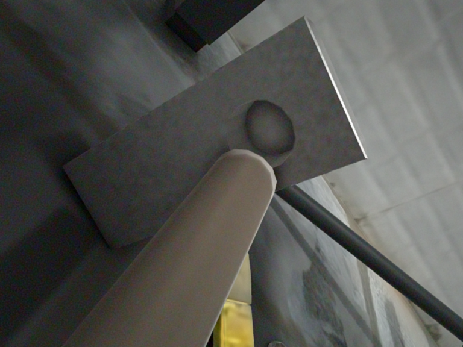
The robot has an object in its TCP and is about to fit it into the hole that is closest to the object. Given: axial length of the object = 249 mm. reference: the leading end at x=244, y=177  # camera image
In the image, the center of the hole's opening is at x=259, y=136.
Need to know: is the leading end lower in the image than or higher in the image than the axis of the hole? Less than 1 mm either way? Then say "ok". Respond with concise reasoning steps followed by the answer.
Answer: Leading end at x=244, y=177, hole at x=259, y=136
Gap along the axis ≈ 3.2 mm
Pushed straight in, it lands at x=247, y=175
Its miss has a component of 40.4 px toward the bottom of the picture
Scale that way ≈ 2.45 px/mm
Offset = 40.4 / 2.45 = 16.5 mm
Answer: Lower
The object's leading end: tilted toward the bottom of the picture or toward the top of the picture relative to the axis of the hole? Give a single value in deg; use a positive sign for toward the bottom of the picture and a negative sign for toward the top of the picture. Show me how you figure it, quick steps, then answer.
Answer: Leading end at x=244, y=177
50 mm back along its center line: x=187, y=278
If it were straight, that would be at x=181, y=242
The difference has a component of 39.2 px toward the bottom of the picture
At about 3.26 px/mm, that's 39.2 / 3.26 = 12.0 mm
Its tail end leans asin(12.0 / 50) = 14° that way, so its leading end points toward the top of the picture
Answer: -14
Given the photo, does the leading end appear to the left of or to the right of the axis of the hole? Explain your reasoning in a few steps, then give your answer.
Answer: Leading end at x=244, y=177, hole at x=259, y=136
Gap along the axis ≈ 3.2 mm
Pushed straight in, it lands at x=247, y=175
Its miss has a component of 11.0 px to the left
Scale that way ≈ 2.46 px/mm
Offset = 11.0 / 2.46 = 4.5 mm
Answer: Left
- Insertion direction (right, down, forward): [0.35, -0.31, 0.88]
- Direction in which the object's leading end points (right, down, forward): [0.34, -0.53, 0.78]
